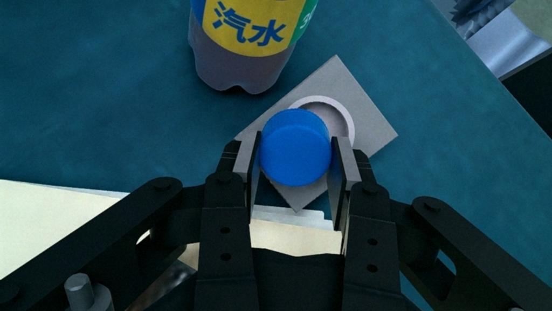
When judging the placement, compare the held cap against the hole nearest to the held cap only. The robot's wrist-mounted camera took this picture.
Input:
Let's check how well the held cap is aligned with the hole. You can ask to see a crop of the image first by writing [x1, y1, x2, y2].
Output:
[230, 50, 400, 220]
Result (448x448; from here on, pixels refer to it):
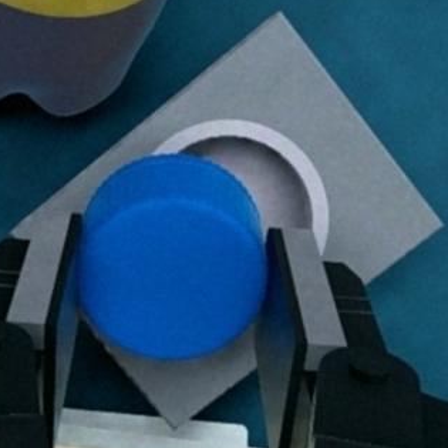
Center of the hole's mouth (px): (226, 222)
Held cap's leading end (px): (171, 236)
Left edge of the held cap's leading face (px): (81, 235)
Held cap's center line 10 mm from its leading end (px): (171, 264)
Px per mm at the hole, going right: 5.4
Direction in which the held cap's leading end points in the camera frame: [0.04, -0.50, 0.87]

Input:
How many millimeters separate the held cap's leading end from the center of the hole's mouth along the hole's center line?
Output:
Unclear from nearly end-on: roughly 1 to 21 mm. A side view would help.
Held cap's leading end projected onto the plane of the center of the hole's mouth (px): (170, 224)
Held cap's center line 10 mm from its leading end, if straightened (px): (171, 245)

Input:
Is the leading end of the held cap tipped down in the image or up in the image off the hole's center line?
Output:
Up

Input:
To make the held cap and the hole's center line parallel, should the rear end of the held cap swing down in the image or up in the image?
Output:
Up

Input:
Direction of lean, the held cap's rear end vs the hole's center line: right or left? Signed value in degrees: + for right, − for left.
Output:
0.0

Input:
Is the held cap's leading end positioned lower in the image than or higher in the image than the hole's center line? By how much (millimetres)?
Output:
0.4 mm lower
